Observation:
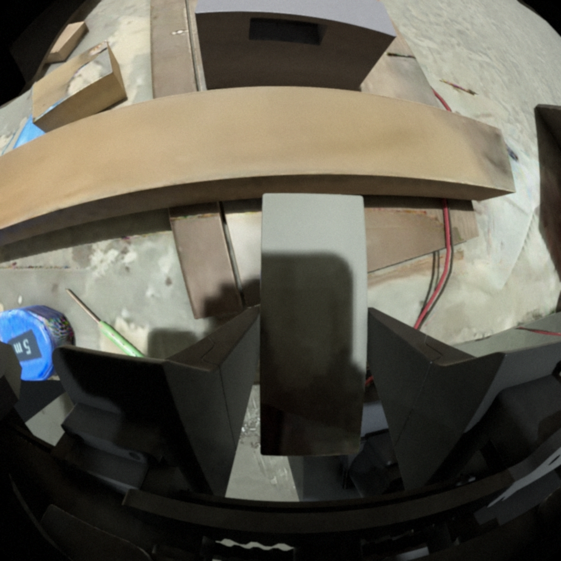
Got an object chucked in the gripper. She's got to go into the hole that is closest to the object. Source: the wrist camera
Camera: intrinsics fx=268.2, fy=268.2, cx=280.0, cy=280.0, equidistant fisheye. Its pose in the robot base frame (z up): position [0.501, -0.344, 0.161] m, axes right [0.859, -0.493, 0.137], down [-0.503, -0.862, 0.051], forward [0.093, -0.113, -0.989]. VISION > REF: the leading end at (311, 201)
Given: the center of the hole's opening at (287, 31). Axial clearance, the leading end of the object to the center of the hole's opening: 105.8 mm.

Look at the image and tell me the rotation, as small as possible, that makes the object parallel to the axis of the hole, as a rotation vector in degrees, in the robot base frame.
[7, -4, 3]
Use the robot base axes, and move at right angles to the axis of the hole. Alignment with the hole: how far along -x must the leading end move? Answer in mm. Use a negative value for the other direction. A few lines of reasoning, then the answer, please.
Move right ≈ -6.6 mm, along [0.86, -0.46, 0.23]
Move to the far side ≈ -4.3 mm, along [0.21, -0.11, -0.97]
x: -6.6 × 0.86 + -4.3 × 0.21 = -6.6 mm
=> 6.6
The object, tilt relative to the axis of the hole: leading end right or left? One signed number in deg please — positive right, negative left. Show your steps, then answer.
Leading end at (311, 201)
50 mm back along its center line: (312, 316)
If it were straight, that would be at (315, 314)
The difference has a component of 2.8 px left
At about 2.34 px/mm, that's 2.8 / 2.34 = 1.2 mm
Its tail end leans asin(1.2 / 50) = 1° that way, so its leading end points right
=> 1
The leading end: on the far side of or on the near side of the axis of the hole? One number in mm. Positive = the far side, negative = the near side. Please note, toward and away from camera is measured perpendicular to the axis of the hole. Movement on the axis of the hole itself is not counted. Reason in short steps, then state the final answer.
Leading end at (311, 201), hole at (287, 31)
Gap along the axis ≈ 105.8 mm
Pushed straight in, it lands at (299, 35)
Its miss has a component of 4.9 px to the far side
Scale that way ≈ 1.16 px/mm
Offset = 4.9 / 1.16 = 4.2 mm
=> 4.2
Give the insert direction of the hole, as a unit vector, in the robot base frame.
[0.47, 0.88, 0.00]
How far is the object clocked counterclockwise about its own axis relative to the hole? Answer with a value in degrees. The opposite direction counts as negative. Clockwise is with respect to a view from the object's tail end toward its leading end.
10
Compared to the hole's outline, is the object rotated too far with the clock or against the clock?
against
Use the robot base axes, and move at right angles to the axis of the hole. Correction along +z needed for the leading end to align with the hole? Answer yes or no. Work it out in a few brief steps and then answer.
Move right ≈ -6.6 mm, along [0.86, -0.46, 0.23]
Move to the far side ≈ -4.3 mm, along [0.21, -0.11, -0.97]
z: -6.6 × 0.23 + -4.3 × -0.97 = 2.7 mm
=> Yes
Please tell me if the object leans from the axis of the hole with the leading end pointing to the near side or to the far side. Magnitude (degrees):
Far side, 9°
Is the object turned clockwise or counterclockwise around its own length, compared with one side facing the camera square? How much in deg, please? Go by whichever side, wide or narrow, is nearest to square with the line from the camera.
Clockwise, 5°
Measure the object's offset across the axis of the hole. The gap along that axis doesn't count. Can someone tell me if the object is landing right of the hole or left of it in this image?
It's landing right of it.
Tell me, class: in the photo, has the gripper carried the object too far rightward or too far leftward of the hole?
It has carried it too far rightward.
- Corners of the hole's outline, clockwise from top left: (250, 17), (328, 25), (320, 45), (248, 39)
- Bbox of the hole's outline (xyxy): [248, 17, 328, 45]
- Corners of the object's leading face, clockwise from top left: (262, 192), (363, 195), (353, 209), (265, 207)
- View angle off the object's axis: 68°
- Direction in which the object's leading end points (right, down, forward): [0.01, -1.00, 0.09]
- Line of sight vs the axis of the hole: 40°
